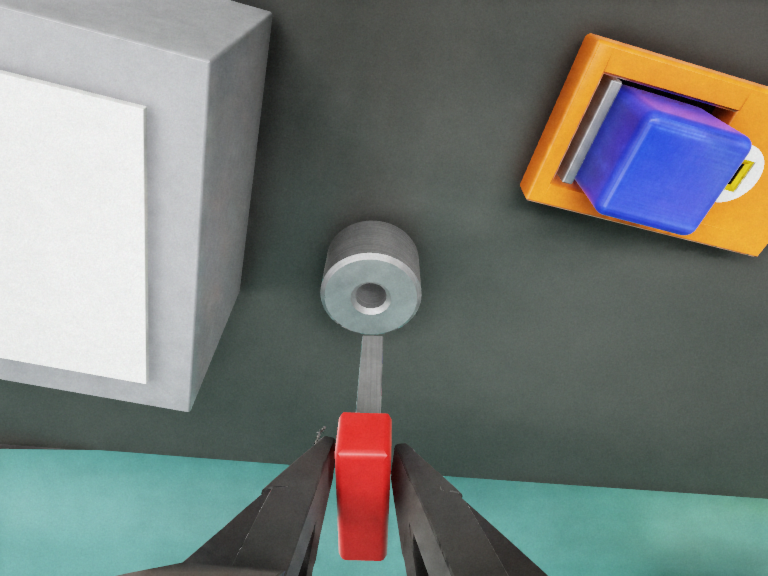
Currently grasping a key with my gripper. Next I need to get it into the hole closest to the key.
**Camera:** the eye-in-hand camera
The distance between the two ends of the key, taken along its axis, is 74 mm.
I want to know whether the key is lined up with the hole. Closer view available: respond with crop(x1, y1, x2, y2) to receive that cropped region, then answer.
crop(300, 260, 480, 440)
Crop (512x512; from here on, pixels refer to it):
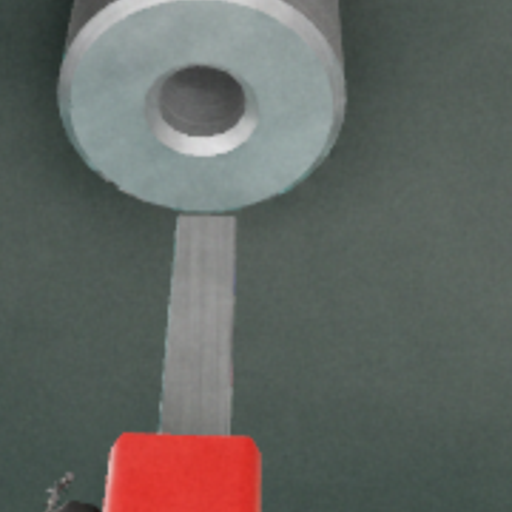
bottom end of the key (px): (206, 236)
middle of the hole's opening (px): (201, 110)
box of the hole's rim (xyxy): [147, 65, 255, 152]
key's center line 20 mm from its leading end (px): (200, 335)
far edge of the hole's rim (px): (199, 152)
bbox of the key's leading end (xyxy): [177, 212, 236, 260]
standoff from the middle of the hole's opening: 29 mm
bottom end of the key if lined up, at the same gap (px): (194, 238)
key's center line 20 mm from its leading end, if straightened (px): (201, 343)
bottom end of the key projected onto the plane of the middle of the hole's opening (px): (212, 108)
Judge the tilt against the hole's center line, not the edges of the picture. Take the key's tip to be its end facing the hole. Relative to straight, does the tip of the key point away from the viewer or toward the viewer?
away
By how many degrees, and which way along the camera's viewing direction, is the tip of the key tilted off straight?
4° away from the camera
